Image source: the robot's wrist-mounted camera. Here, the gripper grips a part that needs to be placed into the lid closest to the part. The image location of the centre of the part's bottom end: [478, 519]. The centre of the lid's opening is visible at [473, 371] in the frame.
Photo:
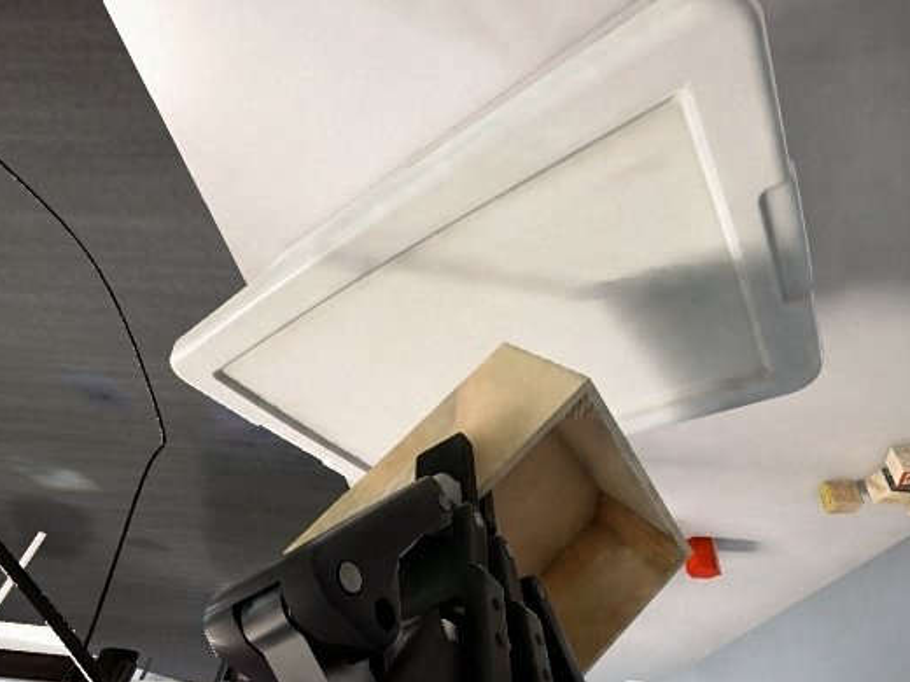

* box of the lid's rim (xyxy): [204, 82, 775, 486]
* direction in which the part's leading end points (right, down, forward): [-0.48, -0.34, 0.81]
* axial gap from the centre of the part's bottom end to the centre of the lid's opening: 79.8 mm
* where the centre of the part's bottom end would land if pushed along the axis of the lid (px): [491, 399]
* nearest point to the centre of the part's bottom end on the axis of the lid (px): [456, 496]

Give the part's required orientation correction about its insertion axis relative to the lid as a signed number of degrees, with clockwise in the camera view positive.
-4°

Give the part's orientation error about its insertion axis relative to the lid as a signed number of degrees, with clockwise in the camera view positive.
4°

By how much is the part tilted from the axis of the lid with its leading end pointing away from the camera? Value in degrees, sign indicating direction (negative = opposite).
35

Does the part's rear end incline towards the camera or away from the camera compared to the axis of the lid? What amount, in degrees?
towards, 35°

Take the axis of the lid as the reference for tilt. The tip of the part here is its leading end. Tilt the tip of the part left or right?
Right

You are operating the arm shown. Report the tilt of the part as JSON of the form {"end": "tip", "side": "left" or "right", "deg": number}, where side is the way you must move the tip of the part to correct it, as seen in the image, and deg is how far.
{"end": "tip", "side": "right", "deg": 30}

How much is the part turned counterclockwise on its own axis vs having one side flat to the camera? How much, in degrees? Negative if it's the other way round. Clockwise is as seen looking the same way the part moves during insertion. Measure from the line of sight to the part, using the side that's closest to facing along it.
3

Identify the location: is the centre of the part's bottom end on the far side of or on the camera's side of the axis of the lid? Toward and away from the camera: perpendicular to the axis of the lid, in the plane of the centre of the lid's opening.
far side
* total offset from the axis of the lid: 25.7 mm
